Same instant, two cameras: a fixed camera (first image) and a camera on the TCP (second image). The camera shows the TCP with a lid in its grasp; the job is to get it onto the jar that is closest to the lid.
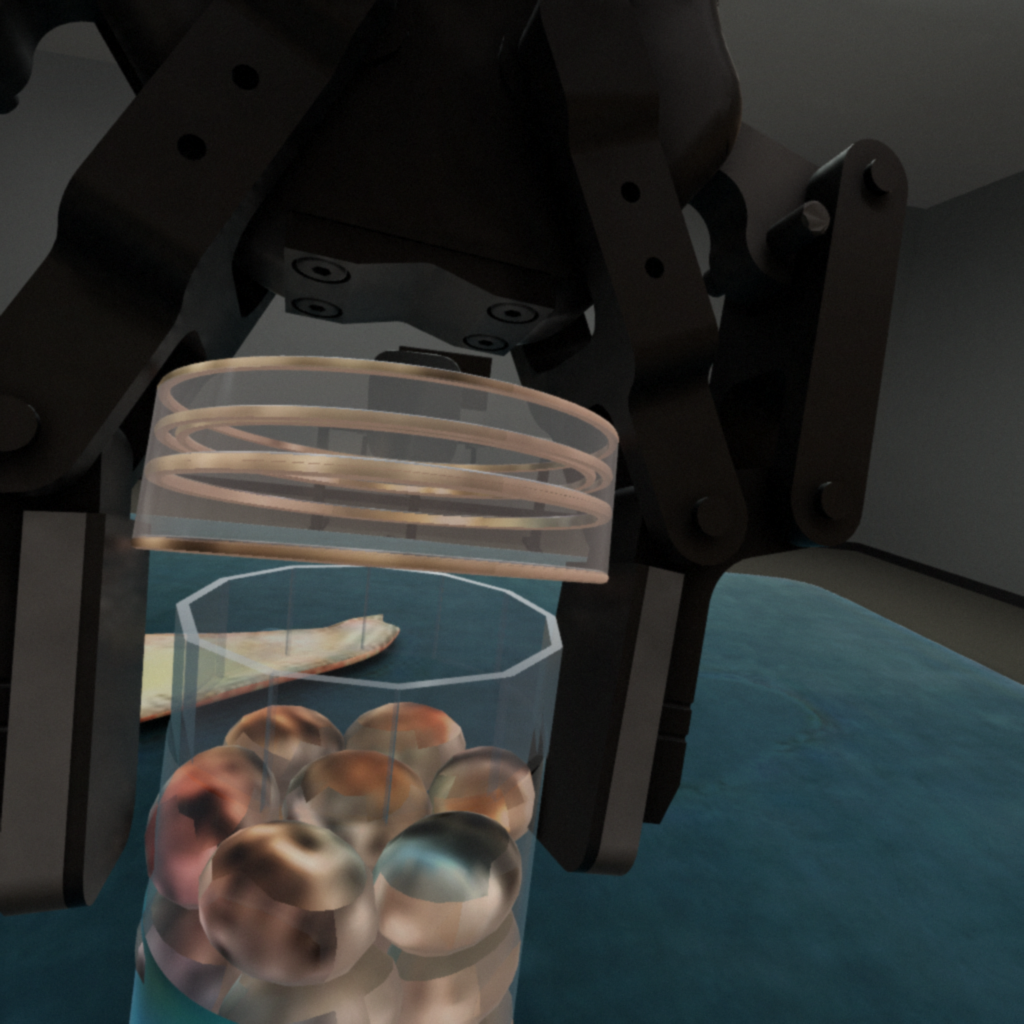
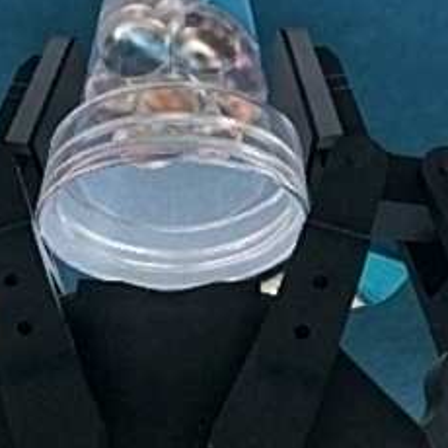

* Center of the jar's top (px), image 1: [380, 610]
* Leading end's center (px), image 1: [384, 567]
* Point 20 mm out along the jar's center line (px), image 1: [394, 460]
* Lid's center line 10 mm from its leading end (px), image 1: [391, 487]
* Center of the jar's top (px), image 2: [172, 162]
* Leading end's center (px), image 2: [175, 166]
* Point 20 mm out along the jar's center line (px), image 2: [173, 223]
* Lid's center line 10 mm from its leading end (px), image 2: [175, 204]
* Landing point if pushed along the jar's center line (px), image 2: [175, 146]
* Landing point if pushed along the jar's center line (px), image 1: [378, 622]
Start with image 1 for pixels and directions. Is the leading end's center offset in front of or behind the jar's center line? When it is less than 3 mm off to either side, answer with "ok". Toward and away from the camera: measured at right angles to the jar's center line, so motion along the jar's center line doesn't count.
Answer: In front
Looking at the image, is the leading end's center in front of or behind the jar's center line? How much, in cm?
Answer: 0.47 cm in front
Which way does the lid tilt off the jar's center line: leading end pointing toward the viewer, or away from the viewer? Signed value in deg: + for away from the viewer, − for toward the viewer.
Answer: -14
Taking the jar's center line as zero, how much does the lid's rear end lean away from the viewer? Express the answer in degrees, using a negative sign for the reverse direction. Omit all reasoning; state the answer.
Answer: +14
